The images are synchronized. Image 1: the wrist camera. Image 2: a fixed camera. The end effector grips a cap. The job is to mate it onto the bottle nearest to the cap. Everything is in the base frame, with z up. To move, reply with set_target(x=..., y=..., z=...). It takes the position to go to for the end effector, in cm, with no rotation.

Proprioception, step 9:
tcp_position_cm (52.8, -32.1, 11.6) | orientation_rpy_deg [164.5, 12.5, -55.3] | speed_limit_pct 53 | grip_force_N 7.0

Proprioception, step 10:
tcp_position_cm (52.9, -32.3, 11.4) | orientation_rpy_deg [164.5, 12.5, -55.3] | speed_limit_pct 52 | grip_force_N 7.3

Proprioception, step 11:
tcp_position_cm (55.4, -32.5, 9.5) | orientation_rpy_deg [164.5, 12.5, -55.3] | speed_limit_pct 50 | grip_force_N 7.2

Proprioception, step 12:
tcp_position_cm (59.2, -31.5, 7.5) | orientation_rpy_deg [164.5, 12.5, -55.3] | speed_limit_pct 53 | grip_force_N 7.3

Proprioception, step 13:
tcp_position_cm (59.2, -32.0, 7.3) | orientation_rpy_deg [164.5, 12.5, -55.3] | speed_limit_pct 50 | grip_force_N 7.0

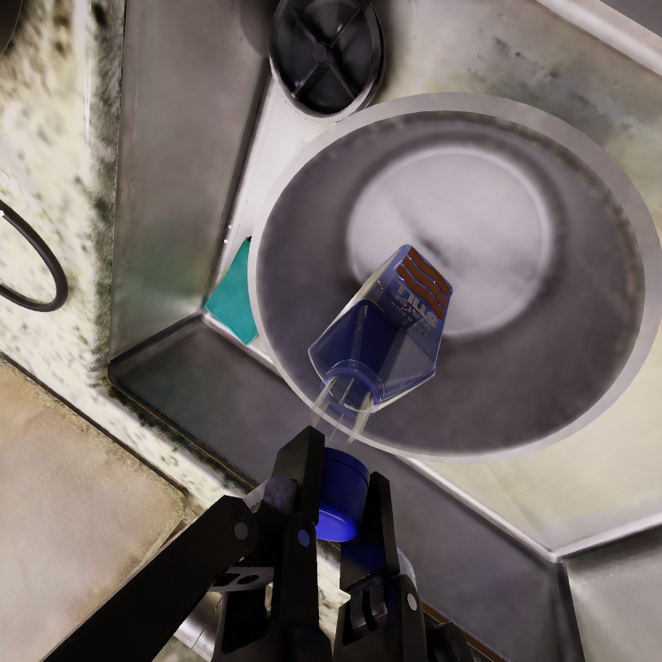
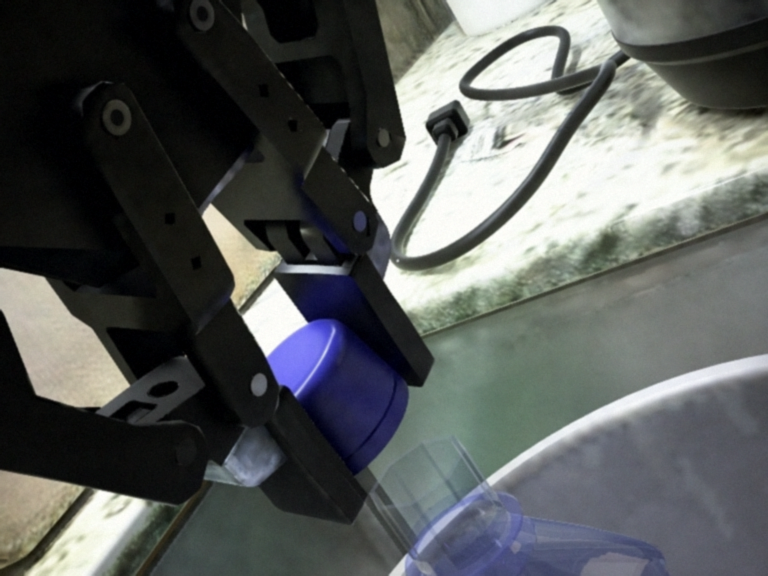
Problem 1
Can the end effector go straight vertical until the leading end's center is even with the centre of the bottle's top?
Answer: set_target(x=59.2, y=-32.0, z=5.3)

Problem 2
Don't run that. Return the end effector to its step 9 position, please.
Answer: set_target(x=52.8, y=-32.1, z=11.6)

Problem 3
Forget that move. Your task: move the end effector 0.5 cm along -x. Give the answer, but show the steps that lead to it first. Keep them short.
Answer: Now at (59.2, -32.0, 7.3)
Move by (-0.5, 0.0, 0.0)
x: 59.2 - 0.5 = 58.7
y: -32.0 + 0.0 = -32.0
z: 7.3 + 0.0 = 7.3
So: set_target(x=58.7, y=-32.0, z=7.3)

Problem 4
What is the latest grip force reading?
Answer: 7.0 N
